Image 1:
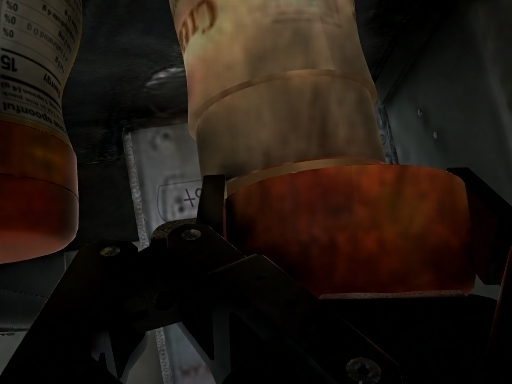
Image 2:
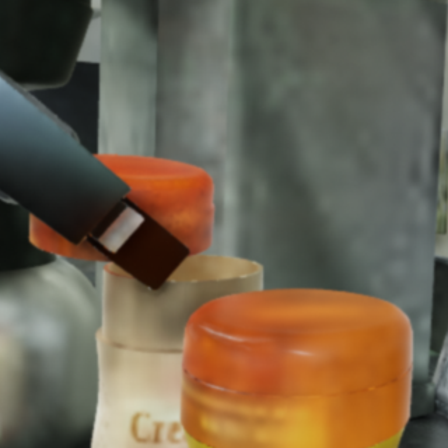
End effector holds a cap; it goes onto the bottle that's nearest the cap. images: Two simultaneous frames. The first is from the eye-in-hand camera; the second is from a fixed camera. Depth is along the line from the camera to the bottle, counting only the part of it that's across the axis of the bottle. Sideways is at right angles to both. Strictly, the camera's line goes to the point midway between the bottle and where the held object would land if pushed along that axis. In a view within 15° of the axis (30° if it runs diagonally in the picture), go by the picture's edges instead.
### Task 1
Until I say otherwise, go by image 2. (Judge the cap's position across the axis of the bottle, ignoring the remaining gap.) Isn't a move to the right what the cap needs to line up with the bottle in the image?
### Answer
Yes

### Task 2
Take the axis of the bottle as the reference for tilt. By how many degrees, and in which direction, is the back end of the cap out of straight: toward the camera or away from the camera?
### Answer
6°, toward the camera

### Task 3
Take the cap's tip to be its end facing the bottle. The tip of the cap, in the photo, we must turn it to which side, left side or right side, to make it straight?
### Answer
right

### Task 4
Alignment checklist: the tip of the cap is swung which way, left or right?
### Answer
left

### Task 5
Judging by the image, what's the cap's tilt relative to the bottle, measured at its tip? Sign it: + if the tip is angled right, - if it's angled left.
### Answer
-2°
